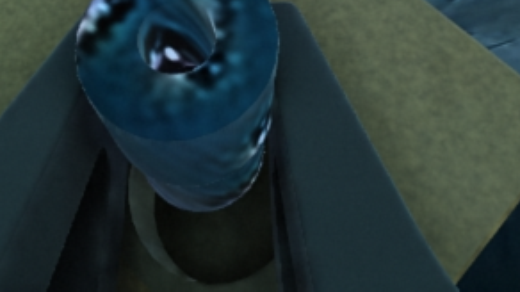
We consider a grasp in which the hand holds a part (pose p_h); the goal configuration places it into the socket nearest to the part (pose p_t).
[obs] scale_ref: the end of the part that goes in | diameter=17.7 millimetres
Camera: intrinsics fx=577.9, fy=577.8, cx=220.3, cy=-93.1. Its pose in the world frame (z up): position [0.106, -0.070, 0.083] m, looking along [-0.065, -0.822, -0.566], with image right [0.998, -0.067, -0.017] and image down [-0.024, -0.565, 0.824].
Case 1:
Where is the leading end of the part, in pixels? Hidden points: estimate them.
(202, 144)

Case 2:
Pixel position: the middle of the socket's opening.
(214, 180)

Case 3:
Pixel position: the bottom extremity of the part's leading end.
(200, 212)

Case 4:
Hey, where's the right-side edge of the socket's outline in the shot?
(302, 179)

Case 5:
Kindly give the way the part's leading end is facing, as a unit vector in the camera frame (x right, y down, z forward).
[0.05, 0.62, 0.79]

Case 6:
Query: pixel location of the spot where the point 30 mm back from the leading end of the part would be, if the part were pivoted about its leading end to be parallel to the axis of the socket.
(159, 67)

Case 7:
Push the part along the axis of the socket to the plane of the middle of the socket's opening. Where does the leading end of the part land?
(203, 146)

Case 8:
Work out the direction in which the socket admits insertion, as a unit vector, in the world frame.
[0.04, -1.00, 0.00]

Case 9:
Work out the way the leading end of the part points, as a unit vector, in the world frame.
[-0.02, -1.00, 0.06]

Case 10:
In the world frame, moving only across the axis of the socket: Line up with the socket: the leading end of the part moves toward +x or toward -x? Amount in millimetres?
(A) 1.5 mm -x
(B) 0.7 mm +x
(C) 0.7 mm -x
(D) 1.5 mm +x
D

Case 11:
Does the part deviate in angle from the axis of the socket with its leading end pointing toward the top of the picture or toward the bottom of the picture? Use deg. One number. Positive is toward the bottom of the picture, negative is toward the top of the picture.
4

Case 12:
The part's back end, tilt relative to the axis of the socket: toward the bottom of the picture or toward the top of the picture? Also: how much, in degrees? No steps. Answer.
Up, 4°

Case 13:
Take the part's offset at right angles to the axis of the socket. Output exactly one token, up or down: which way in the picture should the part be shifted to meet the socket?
down

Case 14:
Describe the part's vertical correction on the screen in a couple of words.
Move it down

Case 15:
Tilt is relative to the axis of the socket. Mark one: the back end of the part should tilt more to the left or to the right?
left

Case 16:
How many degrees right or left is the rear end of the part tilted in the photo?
3° right.
